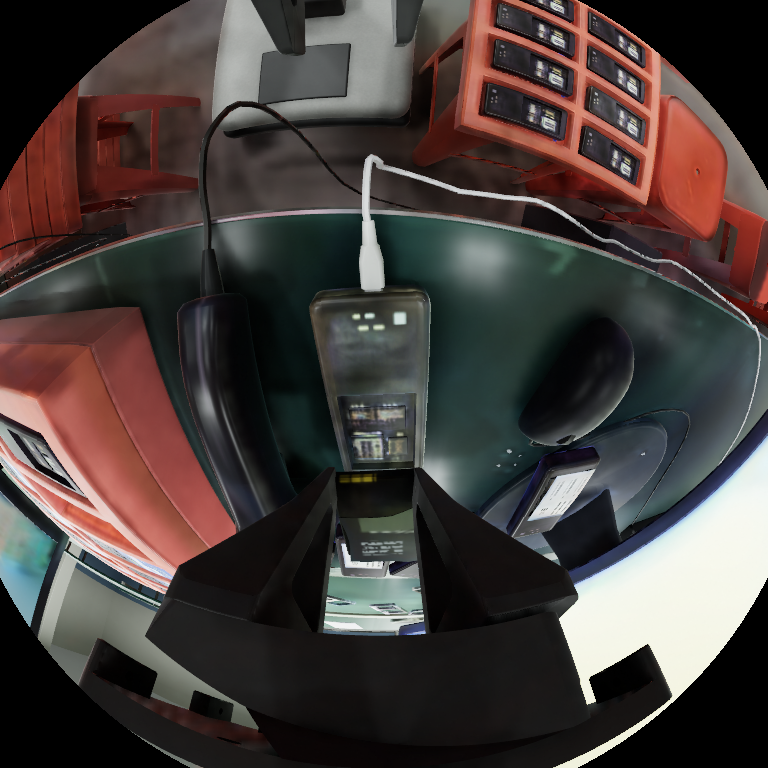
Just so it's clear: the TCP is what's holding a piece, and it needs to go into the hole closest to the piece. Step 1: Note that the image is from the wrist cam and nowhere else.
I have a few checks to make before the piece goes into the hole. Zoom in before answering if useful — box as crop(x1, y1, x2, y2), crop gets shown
crop(230, 330, 500, 600)
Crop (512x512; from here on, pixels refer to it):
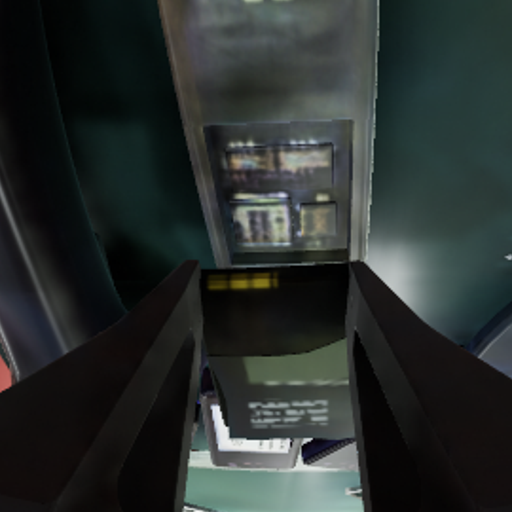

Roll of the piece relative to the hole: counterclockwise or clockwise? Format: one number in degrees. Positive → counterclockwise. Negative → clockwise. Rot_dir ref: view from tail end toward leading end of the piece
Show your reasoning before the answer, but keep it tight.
Across its leading end, its midline runs from [210, 350] to [352, 344]
Matched to the hole, that would run from [210, 349] to [352, 344]
So it's rolled about 0°
Final answer: 0

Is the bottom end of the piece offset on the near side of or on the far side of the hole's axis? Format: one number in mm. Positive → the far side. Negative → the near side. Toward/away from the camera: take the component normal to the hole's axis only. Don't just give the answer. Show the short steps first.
Leading end at [281, 348], hole at [284, 202]
Gap along the axis ≈ 39.3 mm
Pushed straight in, it lands at [281, 225]
Its miss has a component of 23.1 px to the far side
Scale that way ≈ 2.39 px/mm
Offset = 23.1 / 2.39 = 9.7 mm
Final answer: 9.7

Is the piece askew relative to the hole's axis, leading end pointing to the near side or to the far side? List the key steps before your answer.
Leading end at [281, 348]
10 mm back along its center line: [280, 380]
If it were straight, that would be at [280, 385]
The difference has a component of 4.4 px to the near side
At about 1.76 px/mm, that's 4.4 / 1.76 = 2.5 mm
Its tail end leans asin(2.5 / 10) = 14° that way, so its leading end points to the far side
Final answer: far side

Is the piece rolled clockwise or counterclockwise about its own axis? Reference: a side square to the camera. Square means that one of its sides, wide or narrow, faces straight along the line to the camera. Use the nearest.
counterclockwise
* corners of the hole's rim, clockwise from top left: [201, 125], [354, 118], [350, 261], [230, 265]
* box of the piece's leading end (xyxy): [192, 259, 352, 413]
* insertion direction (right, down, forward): [-0.01, -0.60, 0.80]
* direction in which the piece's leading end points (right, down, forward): [-0.01, -0.38, 0.92]
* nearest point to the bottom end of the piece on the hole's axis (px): [284, 328]
